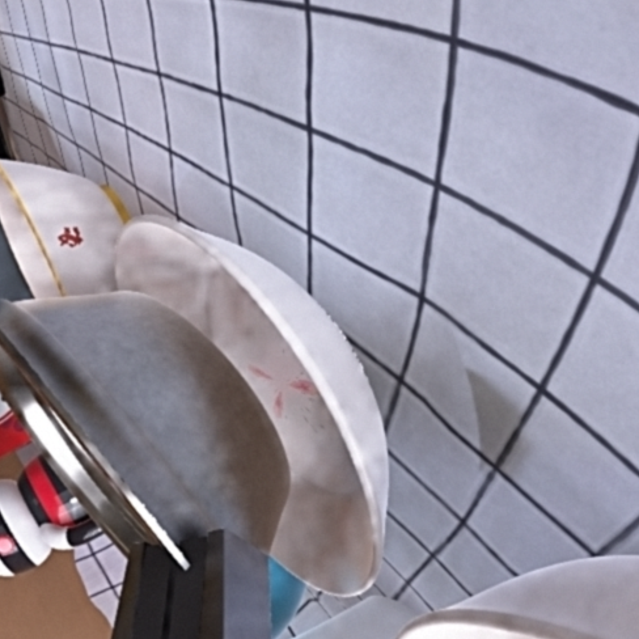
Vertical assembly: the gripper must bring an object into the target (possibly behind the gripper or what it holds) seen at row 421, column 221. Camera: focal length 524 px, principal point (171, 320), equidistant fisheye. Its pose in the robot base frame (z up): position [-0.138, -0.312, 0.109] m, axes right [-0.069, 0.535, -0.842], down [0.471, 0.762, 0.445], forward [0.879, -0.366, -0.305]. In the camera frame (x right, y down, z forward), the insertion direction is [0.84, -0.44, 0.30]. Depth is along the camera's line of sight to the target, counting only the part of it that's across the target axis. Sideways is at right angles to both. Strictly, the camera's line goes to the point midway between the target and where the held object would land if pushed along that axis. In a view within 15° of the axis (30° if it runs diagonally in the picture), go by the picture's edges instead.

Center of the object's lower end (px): (195, 401)
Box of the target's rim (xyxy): [116, 225, 371, 592]
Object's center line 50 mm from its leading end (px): (93, 481)
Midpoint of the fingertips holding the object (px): (199, 562)
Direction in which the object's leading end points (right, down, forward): [0.75, -0.54, 0.39]
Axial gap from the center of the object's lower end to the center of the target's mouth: 12.1 mm
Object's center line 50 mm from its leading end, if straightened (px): (82, 465)
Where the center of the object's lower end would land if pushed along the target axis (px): (220, 386)
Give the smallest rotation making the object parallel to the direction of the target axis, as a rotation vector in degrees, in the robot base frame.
[9, 2, 0]
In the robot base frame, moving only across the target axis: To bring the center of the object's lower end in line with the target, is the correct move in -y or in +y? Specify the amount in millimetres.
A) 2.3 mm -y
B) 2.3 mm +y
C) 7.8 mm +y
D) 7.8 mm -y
C
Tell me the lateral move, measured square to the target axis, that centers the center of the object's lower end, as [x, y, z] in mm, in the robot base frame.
[26.0, 7.8, 0.0]
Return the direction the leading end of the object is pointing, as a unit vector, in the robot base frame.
[0.04, -0.15, -0.99]
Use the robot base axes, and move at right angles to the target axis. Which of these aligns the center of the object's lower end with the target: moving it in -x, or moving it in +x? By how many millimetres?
+x, 26.0 mm
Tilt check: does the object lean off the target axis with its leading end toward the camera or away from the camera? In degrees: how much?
Away, 3.8 deg
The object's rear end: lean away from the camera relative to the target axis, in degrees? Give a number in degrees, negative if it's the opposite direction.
-3.8
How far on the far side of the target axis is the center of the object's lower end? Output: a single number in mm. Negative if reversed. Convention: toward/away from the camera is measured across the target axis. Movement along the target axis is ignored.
-23.9
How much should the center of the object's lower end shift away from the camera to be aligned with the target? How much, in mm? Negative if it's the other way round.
23.9
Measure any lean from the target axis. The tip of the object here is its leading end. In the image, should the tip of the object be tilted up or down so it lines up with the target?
down
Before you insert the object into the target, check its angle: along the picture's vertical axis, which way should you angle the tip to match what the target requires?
Down
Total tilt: 9.0 deg
